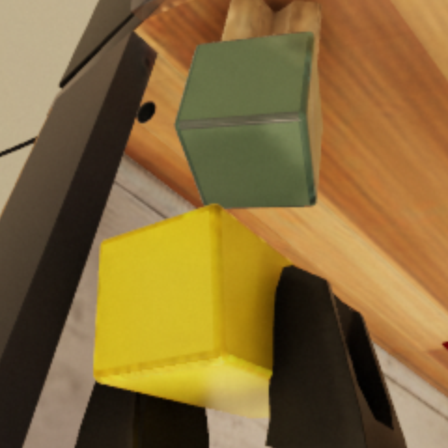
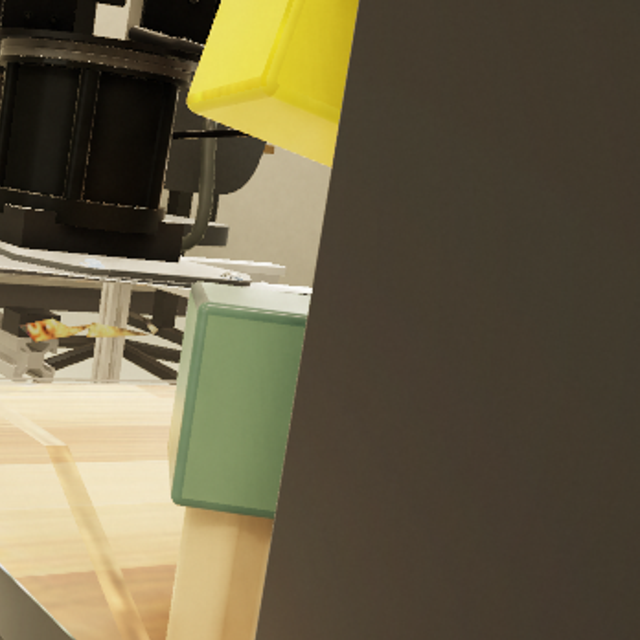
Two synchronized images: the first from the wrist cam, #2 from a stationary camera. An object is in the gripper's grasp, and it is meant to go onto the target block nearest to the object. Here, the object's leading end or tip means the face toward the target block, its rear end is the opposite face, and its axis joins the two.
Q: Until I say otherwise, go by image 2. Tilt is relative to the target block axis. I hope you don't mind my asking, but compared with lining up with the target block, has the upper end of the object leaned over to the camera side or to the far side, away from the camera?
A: Far side
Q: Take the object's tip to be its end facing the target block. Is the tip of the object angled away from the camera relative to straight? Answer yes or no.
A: no
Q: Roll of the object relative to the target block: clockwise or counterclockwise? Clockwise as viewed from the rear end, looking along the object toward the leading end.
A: counterclockwise
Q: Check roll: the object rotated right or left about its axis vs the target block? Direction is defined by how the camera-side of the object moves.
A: right
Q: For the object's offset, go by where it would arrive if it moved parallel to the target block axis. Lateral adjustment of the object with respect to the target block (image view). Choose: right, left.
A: Left
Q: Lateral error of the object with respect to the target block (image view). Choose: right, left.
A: Right
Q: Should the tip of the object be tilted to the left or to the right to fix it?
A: The tip should be tilted to the right.
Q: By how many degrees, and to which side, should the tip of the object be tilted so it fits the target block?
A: 10° to the right
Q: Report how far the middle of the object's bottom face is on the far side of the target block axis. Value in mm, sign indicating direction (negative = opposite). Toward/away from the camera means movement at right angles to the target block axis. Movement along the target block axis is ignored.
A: -0.3
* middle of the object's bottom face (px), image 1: (235, 271)
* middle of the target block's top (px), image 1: (247, 169)
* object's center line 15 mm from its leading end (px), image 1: (237, 334)
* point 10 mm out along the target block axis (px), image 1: (242, 202)
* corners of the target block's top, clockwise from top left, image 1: (170, 124), (307, 115), (316, 209), (201, 211)
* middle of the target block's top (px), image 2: (293, 302)
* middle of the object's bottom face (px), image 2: (402, 176)
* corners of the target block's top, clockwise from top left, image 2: (191, 278), (374, 302), (417, 330), (196, 301)
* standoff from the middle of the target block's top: 20.2 mm
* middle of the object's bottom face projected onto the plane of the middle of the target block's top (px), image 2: (378, 314)
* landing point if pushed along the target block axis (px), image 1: (246, 203)
